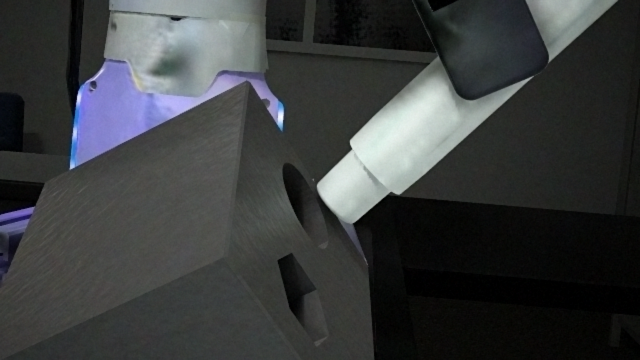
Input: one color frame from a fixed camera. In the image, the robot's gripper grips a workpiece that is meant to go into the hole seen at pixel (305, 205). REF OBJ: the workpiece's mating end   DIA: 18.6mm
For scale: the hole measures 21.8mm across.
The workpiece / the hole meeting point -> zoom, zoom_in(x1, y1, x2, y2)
zoom_in(240, 60, 540, 360)
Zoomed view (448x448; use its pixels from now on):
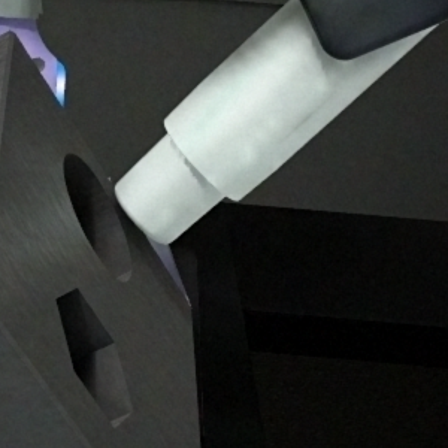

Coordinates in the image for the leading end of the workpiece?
(139, 216)

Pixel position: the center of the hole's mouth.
(98, 216)

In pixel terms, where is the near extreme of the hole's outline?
(80, 224)

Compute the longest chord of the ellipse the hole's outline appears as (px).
140

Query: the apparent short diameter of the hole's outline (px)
38

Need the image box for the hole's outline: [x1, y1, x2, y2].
[63, 153, 131, 281]

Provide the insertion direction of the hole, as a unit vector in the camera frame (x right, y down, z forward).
[-0.88, 0.41, 0.25]

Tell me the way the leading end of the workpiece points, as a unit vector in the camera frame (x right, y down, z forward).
[-0.71, 0.66, 0.23]

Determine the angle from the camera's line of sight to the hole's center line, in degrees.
74.5

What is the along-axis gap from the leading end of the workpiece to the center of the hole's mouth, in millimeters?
2.2

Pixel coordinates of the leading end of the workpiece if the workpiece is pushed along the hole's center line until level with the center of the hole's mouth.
(127, 222)

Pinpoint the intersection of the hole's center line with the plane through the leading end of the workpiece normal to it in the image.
(110, 211)

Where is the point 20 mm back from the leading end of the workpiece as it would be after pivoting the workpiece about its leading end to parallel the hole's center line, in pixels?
(248, 166)

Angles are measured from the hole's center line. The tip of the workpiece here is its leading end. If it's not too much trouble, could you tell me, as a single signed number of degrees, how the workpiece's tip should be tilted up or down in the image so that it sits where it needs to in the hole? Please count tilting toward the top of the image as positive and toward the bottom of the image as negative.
+17.2°

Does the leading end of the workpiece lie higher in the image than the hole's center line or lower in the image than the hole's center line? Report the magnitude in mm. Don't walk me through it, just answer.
2.8 mm lower

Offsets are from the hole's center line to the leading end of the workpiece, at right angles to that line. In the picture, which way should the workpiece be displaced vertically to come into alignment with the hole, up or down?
Up

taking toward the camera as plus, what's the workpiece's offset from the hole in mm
-15.1 mm

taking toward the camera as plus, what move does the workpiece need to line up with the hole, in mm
+15.1 mm

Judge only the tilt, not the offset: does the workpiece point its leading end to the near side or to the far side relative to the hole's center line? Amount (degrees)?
0.2° to the far side
